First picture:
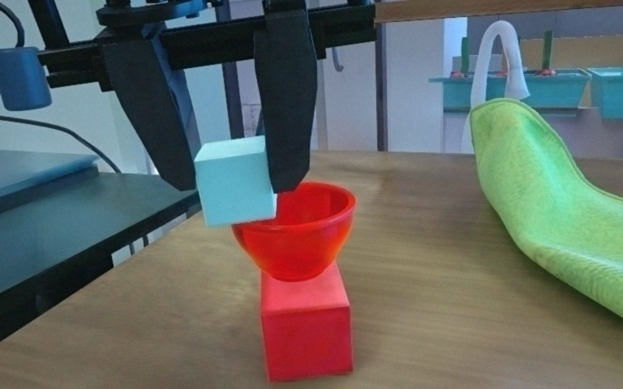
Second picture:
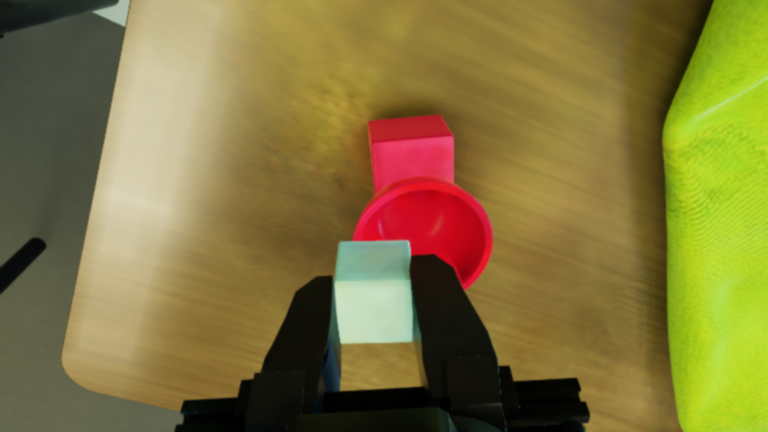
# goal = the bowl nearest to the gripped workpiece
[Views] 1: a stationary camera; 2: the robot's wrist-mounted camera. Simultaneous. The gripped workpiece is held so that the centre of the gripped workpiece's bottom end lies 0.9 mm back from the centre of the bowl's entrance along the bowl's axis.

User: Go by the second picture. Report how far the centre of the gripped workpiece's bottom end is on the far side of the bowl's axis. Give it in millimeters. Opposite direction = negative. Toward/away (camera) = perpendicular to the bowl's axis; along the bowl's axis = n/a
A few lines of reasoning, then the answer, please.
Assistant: The second picture: leading end at (374, 270), bowl at (423, 248)
The first picture: leading end at (244, 210), bowl at (290, 202)
Let g be the gap along the axis, d the offset away from the second picture's camera, and s the offset to the right in the second picture
s ≈ -17.2 mm
In the second picture it looks 2.9 mm out along the axis: 0.52 g + 0.85 d + 0.08 s = 2.9
In the first picture it looks -1.4 mm out along the axis: 0.94 g - 0.34 d + 0.04 s = -1.4
Solving: g = 0.9 mm, d = 4.5 mm
Answer: 4.5
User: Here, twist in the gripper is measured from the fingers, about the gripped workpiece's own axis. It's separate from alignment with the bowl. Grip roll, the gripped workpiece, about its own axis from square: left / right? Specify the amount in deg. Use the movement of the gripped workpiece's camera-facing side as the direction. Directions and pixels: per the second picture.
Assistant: 3° right
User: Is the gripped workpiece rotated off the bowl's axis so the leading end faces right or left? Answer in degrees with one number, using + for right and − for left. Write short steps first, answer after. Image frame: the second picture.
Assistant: Leading end at (374, 270)
20 mm back along its center line: (374, 306)
If it were straight, that would be at (378, 306)
The difference has a component of 4.1 px left
At about 3.32 px/mm, that's 4.1 / 3.32 = 1.2 mm
Its back end leans asin(1.2 / 20) = 3° that way, so its leading end points right
Answer: 3
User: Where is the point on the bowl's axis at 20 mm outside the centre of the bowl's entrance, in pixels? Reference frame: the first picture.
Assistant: (286, 149)
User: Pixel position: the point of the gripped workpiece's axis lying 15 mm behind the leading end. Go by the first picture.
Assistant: (236, 170)
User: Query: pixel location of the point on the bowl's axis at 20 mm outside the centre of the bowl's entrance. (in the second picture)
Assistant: (432, 282)
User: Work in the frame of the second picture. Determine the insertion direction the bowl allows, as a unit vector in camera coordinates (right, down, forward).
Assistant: [-0.07, -0.45, 0.89]
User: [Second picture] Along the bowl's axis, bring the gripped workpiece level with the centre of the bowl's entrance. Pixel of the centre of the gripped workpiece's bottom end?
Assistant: (374, 268)
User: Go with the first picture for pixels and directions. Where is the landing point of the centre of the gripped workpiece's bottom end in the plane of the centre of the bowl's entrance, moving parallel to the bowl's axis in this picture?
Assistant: (244, 213)
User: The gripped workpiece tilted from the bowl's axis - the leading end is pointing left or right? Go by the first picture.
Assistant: right
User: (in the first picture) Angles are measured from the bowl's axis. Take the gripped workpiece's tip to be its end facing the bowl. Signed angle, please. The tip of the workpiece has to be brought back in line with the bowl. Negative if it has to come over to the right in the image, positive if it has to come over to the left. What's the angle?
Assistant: 3°
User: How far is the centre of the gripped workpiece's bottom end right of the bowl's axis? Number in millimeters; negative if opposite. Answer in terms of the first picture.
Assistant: -16.8
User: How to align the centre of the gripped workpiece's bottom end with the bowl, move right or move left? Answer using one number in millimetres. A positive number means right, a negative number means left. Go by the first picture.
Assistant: 16.8
